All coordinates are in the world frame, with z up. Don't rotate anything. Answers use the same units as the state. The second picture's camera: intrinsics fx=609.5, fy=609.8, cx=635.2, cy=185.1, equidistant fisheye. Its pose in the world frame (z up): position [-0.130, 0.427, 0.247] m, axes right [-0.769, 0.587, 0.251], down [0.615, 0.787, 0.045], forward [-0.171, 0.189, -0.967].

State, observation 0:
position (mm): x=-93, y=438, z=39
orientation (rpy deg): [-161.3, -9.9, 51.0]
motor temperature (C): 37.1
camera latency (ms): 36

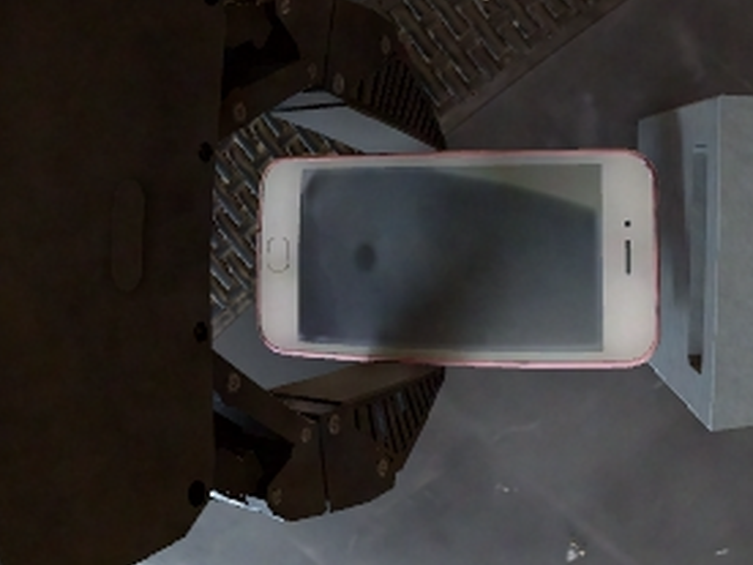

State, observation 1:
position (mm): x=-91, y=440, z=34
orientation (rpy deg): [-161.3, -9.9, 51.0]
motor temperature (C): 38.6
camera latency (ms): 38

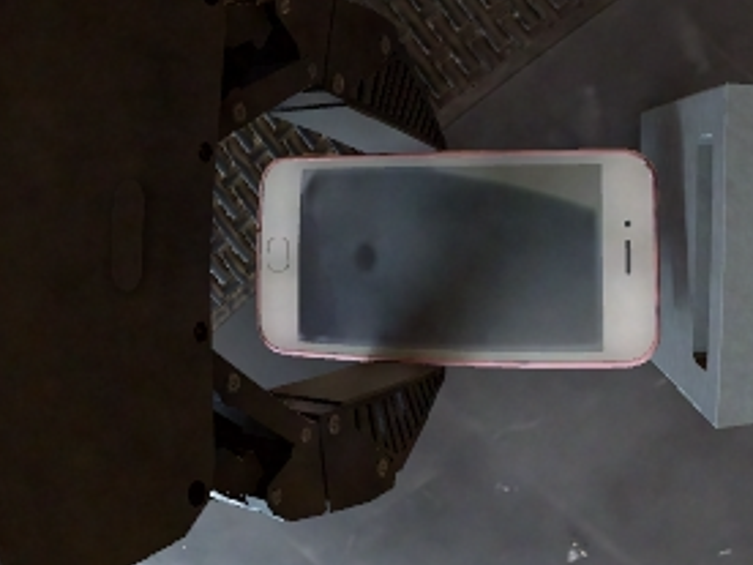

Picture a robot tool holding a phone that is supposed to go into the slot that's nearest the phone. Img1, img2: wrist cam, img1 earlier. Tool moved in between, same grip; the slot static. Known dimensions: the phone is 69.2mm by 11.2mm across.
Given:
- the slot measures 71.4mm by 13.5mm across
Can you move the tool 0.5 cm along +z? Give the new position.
x=-91, y=440, z=39
